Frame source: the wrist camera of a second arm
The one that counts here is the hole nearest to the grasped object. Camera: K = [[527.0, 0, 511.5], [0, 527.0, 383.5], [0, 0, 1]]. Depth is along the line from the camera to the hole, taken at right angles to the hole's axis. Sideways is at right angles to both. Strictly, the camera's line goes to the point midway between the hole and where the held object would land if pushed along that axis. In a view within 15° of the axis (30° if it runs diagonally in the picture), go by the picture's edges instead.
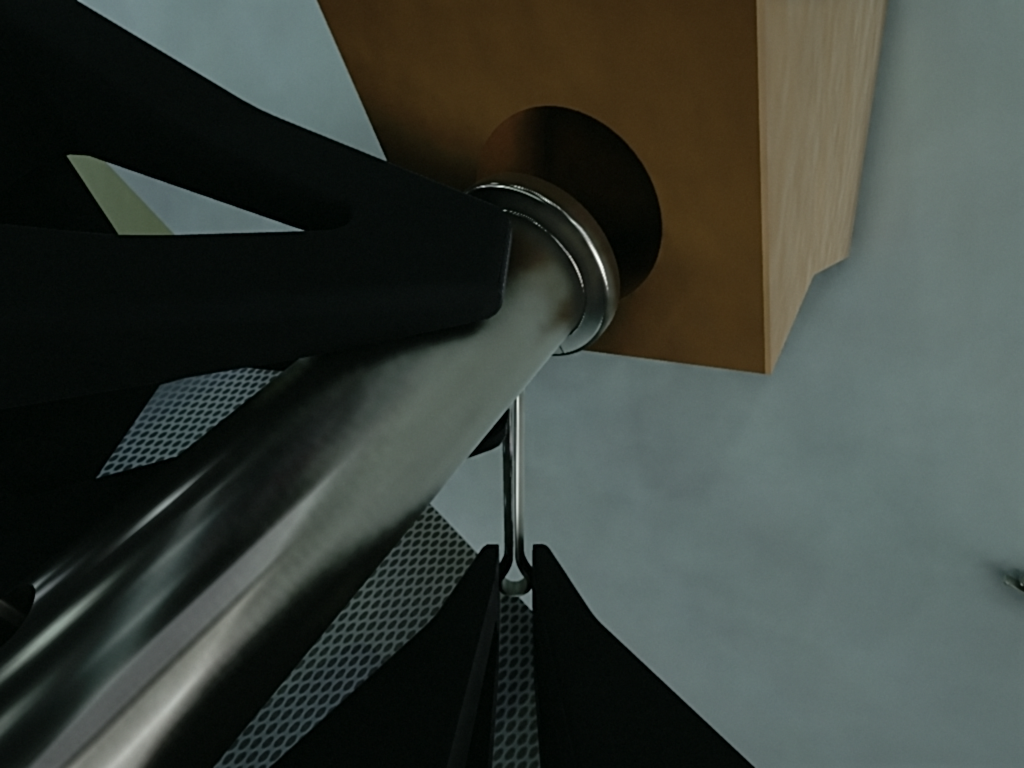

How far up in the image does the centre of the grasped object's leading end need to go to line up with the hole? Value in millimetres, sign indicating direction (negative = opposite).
+2.0
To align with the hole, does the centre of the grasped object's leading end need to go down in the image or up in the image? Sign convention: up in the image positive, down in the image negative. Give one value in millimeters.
+2.0
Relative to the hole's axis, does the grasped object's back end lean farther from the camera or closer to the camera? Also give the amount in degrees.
0°
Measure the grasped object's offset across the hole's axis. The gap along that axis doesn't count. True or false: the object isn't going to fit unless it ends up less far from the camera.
True
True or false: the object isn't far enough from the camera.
False
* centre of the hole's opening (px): (561, 217)
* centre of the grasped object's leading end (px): (533, 265)
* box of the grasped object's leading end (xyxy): [456, 170, 621, 342]
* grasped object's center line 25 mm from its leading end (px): (411, 386)
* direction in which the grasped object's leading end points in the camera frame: [0.54, -0.64, 0.55]
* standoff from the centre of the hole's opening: 8.4 mm
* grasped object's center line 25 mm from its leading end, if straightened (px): (411, 387)
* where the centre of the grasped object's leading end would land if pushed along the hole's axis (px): (564, 234)
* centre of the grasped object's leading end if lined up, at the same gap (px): (529, 248)
